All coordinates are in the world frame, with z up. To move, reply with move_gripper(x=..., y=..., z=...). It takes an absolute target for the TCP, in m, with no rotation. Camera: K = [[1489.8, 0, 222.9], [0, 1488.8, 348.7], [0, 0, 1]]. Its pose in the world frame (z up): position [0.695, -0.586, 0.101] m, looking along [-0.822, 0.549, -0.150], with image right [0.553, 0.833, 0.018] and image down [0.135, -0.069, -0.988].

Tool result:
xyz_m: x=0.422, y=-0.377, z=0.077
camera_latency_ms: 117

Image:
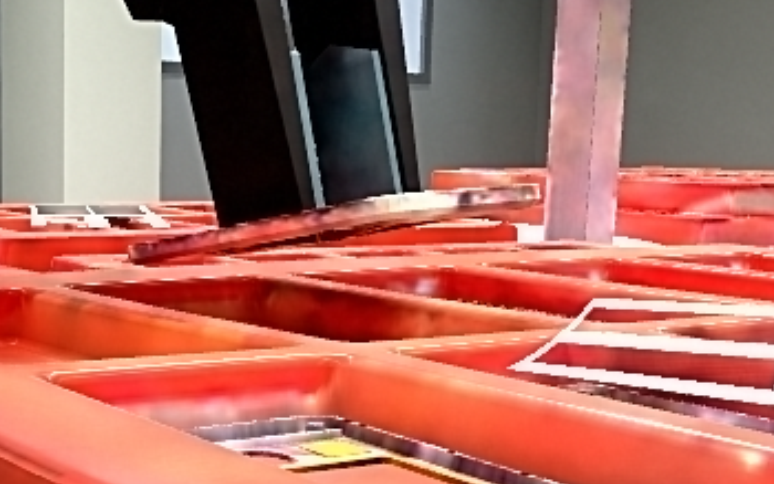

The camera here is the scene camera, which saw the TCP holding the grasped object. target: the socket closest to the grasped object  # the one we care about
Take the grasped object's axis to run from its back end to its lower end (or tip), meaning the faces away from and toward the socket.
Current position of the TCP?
x=0.422, y=-0.377, z=0.077
